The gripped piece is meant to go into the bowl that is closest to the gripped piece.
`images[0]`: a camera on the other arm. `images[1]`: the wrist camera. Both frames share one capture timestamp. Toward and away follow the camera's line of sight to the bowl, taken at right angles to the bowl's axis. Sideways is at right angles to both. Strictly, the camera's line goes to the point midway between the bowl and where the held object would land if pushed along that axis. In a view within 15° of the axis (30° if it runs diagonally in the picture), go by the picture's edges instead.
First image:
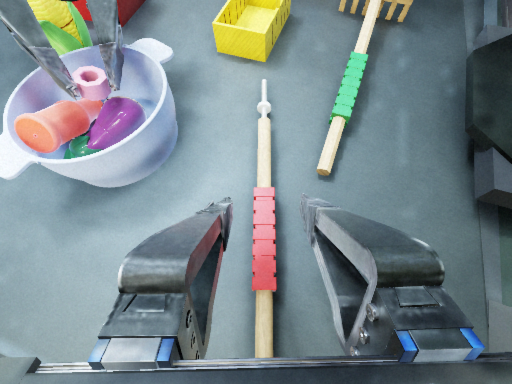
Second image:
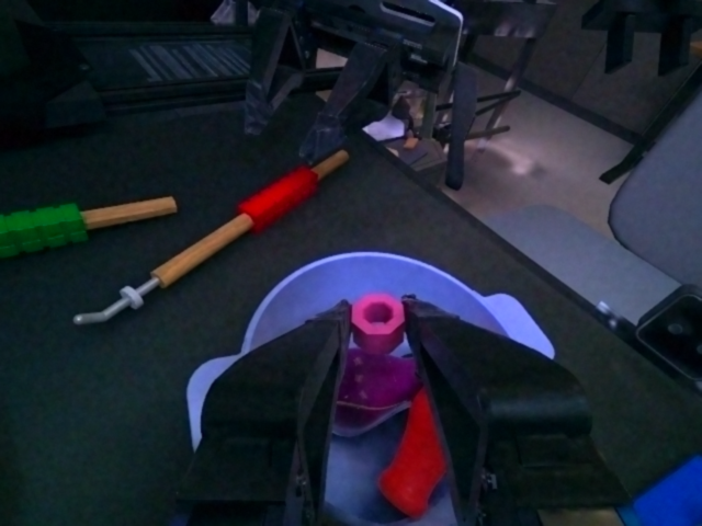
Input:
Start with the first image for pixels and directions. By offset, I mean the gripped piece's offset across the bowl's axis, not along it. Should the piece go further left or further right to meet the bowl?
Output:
left
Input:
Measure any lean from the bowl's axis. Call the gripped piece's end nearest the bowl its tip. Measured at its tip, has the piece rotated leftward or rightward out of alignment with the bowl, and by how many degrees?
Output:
Leftward, 13°
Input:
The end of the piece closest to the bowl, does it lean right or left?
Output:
It leans left.
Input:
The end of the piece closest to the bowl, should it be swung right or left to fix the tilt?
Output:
It should be swung right.
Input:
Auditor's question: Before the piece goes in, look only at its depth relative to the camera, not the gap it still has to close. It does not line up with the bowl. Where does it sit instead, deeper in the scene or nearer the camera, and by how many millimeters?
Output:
Nearer the camera, 7.4 mm
